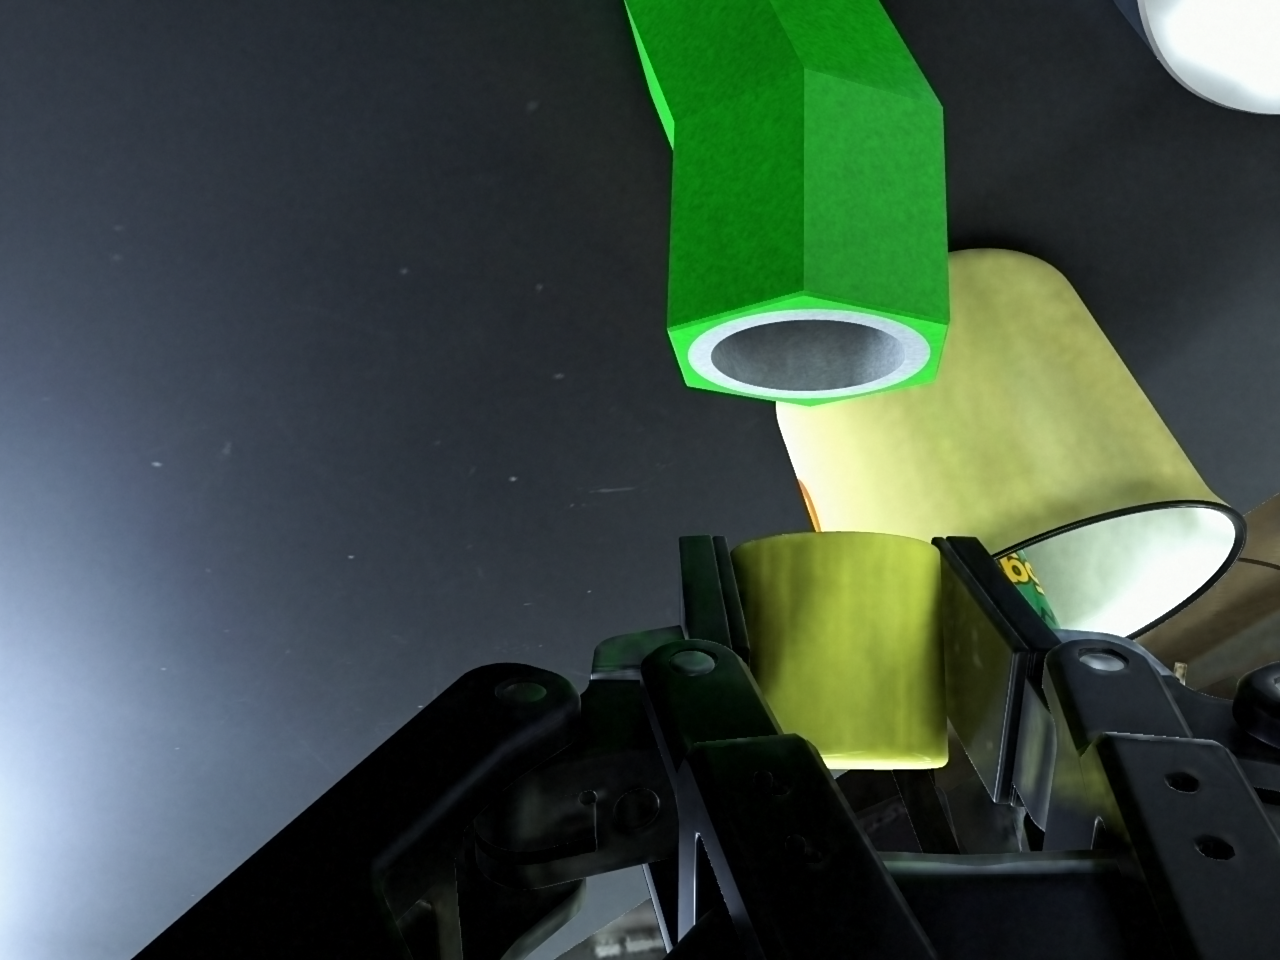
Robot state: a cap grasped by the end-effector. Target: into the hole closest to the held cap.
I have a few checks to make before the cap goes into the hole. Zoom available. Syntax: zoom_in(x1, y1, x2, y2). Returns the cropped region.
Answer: zoom_in(460, 220, 1130, 890)
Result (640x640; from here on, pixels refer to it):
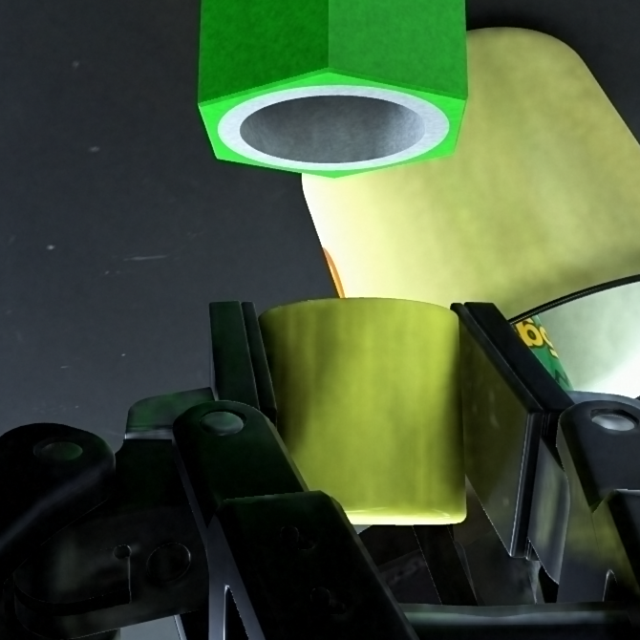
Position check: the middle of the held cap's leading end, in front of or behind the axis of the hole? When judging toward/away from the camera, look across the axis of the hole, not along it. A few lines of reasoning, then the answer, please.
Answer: Leading end at [356, 319], hole at [331, 132]
Gap along the axis ≈ 34.3 mm
Pushed straight in, it lands at [355, 110]
Its miss has a component of 20.6 px toward the viewer
Scale that way ≈ 2.29 px/mm
Offset = 20.6 / 2.29 = 9.0 mm
Final answer: in front
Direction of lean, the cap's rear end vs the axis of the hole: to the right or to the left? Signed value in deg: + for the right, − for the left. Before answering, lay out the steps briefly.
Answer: Leading end at [356, 319]
20 mm back along its center line: [359, 452]
If it were straight, that would be at [356, 452]
The difference has a component of 2.3 px to the right
At about 6.87 px/mm, that's 2.3 / 6.87 = 0.3 mm
Its rear end leans asin(0.3 / 20) = 1° that way, so its leading end points to the left
Final answer: 1
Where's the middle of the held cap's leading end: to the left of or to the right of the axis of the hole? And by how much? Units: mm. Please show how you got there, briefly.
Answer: Leading end at [356, 319], hole at [331, 132]
Gap along the axis ≈ 34.3 mm
Pushed straight in, it lands at [355, 110]
Its miss has a component of 23.6 px to the right
Scale that way ≈ 6.13 px/mm
Offset = 23.6 / 6.13 = 3.8 mm
Final answer: 3.8 mm right
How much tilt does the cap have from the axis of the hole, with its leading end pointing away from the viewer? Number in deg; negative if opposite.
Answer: 1
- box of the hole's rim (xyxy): [240, 95, 426, 163]
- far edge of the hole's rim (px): [332, 163]
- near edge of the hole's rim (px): [330, 95]
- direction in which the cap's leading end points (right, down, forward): [0.03, -0.96, 0.28]
